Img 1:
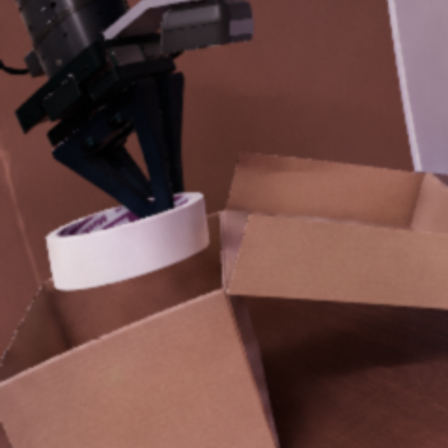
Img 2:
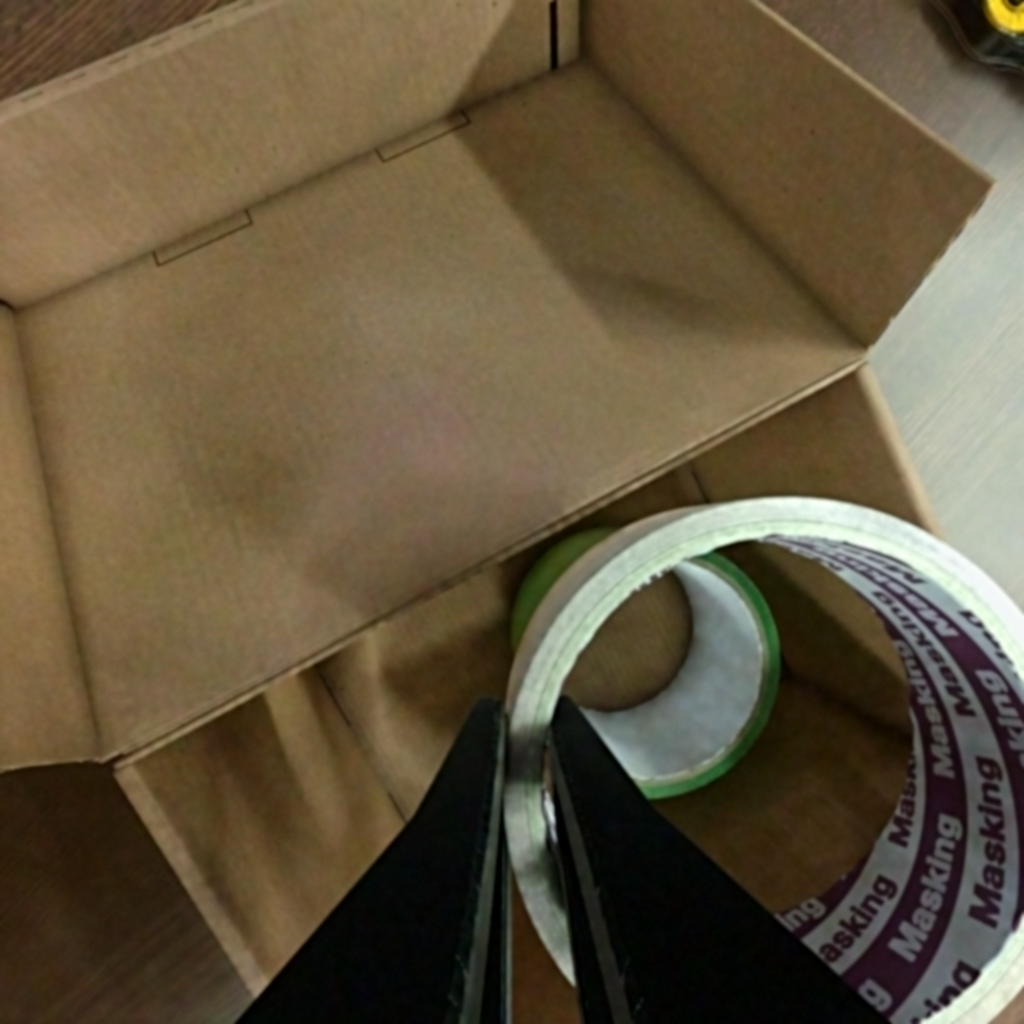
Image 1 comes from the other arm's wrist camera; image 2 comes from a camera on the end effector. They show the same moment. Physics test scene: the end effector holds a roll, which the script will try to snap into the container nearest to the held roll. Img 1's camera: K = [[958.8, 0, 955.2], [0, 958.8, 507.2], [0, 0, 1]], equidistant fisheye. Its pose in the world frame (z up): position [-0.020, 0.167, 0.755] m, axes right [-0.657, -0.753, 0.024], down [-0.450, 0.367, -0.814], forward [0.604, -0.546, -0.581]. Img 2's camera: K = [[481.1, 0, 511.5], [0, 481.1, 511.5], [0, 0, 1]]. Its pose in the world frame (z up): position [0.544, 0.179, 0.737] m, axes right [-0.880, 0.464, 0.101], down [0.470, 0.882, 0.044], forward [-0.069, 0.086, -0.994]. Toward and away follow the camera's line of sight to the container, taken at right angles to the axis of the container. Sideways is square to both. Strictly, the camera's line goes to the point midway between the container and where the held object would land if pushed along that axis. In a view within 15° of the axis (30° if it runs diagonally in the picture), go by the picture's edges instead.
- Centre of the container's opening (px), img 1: (117, 284)
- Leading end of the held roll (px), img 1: (131, 262)
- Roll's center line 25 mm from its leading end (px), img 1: (124, 214)
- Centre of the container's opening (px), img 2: (640, 796)
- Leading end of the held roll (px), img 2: (723, 723)
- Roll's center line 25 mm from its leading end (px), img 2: (794, 788)
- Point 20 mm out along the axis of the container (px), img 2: (678, 862)
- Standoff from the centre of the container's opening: 13 mm
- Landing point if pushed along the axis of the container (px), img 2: (693, 696)
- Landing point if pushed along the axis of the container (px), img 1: (138, 285)
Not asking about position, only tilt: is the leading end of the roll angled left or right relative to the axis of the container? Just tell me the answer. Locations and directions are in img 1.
Left
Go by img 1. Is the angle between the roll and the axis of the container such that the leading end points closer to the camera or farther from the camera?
Closer
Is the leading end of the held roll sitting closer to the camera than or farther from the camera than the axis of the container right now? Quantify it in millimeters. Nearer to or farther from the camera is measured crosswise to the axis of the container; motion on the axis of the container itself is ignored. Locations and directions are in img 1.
Closer, 24 mm
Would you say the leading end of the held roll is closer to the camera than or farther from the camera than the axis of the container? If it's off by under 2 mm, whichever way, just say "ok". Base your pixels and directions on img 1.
Closer
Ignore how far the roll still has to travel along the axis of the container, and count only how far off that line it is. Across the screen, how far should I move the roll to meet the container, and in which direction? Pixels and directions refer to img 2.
24 mm to the left
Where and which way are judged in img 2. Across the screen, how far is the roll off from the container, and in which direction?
24 mm to the right
